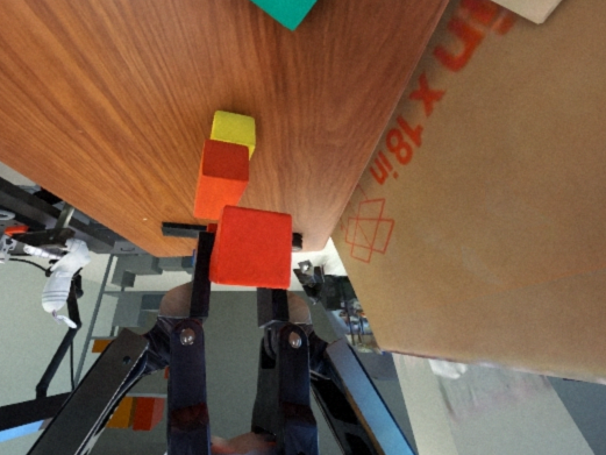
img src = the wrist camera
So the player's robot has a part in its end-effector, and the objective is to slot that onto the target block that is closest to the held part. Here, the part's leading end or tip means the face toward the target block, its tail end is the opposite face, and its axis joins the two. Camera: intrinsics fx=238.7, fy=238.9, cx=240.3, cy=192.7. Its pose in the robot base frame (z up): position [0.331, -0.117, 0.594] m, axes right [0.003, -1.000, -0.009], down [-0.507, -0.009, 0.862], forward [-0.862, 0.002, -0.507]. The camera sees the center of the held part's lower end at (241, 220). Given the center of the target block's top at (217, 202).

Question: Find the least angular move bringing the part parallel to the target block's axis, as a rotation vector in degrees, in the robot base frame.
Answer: [4, 14, 0]
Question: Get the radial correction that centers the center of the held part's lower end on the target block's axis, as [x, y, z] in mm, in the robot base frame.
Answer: [-32.9, 16.5, 0.0]
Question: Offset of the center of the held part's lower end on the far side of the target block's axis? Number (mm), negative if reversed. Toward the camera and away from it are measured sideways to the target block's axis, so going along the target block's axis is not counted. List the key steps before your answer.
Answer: Leading end at (241, 220), target block at (217, 202)
Gap along the axis ≈ 27.7 mm
Pushed straight on, it lands at (242, 175)
Its miss has a component of 27.7 px closer to the camera
Scale that way ≈ 0.82 px/mm
Offset = 27.7 / 0.82 = 33.8 mm
=> -33.8
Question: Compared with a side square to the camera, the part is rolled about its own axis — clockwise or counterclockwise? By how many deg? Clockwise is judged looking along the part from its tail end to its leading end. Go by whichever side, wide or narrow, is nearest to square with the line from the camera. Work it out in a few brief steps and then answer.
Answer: Across its leading end, its midline runs from (213, 216) to (268, 223)
Square to the camera, that would run from (213, 217) to (270, 222)
So it's rolled about 13° clockwise
=> Clockwise, 13 degrees
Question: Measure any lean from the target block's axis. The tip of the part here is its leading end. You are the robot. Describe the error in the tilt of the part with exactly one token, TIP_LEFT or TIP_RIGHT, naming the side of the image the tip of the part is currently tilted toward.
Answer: TIP_RIGHT
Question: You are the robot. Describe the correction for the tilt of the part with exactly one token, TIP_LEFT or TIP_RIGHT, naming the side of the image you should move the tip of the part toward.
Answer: TIP_LEFT
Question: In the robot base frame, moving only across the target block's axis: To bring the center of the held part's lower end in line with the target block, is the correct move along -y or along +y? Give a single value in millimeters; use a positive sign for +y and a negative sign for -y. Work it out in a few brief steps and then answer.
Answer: Move right ≈ -14.5 mm, along [-0.06, -1.00, 0.00]
Move farther from the camera ≈ 33.9 mm, along [-1.00, 0.06, 0.00]
y: -14.5 × -1.0 + 33.9 × 0.06 = 16.5 mm
=> 16.5
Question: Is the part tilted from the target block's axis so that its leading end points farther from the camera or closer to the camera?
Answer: Closer
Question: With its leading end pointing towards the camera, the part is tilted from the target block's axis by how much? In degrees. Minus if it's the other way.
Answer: 14
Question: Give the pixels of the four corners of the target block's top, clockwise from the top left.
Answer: (201, 175), (250, 182), (229, 221), (192, 217)
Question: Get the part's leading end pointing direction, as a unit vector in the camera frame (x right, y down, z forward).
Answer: [0.08, -0.95, 0.29]
